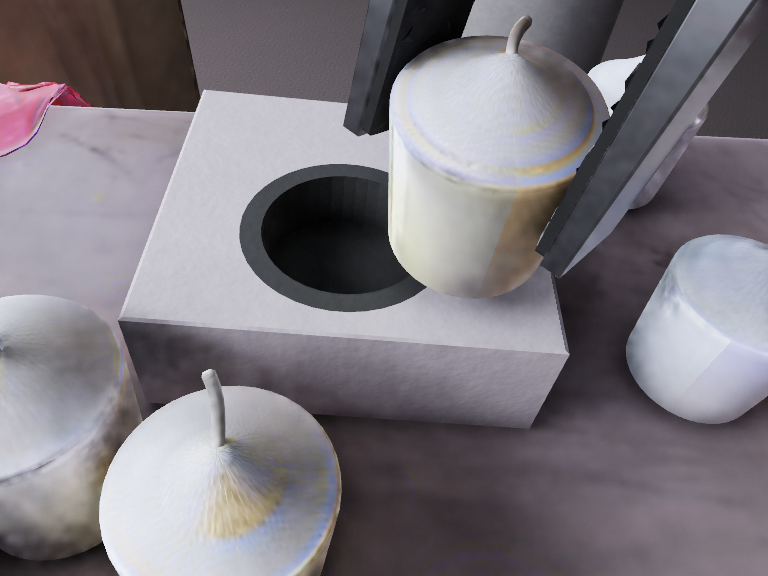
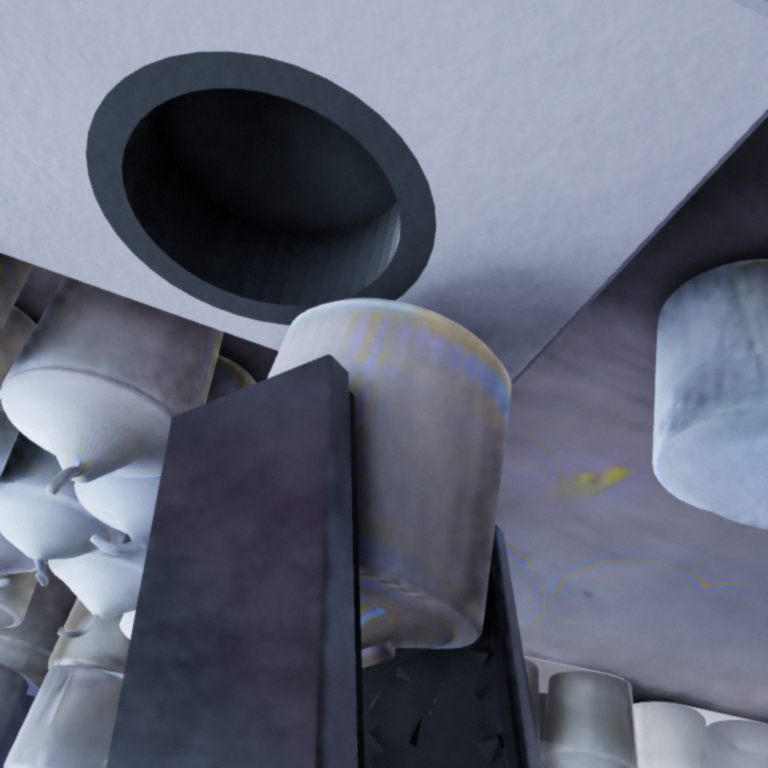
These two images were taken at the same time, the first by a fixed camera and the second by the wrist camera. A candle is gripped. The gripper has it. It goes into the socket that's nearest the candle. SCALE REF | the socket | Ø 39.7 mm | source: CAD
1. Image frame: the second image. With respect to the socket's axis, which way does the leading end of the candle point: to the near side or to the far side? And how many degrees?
Near side, 8 degrees
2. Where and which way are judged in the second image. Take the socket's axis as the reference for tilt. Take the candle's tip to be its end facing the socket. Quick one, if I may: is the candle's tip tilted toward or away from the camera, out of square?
Toward
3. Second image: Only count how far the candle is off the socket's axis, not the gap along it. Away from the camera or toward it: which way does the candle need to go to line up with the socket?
toward
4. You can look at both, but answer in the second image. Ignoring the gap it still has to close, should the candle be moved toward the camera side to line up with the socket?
Yes
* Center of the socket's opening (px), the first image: [345, 230]
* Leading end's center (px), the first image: [465, 236]
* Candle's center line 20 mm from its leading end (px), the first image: [480, 175]
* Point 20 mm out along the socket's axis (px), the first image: [350, 163]
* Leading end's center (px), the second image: [400, 358]
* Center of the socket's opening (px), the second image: [261, 211]
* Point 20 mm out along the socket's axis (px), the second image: [223, 318]
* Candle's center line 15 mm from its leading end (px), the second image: [374, 447]
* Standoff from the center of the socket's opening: 9.5 mm
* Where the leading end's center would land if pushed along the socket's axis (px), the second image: [409, 310]
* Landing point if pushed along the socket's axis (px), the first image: [457, 266]
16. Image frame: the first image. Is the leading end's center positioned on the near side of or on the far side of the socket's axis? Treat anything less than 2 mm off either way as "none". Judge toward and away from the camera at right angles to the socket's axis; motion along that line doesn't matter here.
Near side
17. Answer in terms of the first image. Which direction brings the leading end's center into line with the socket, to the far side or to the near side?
Far side
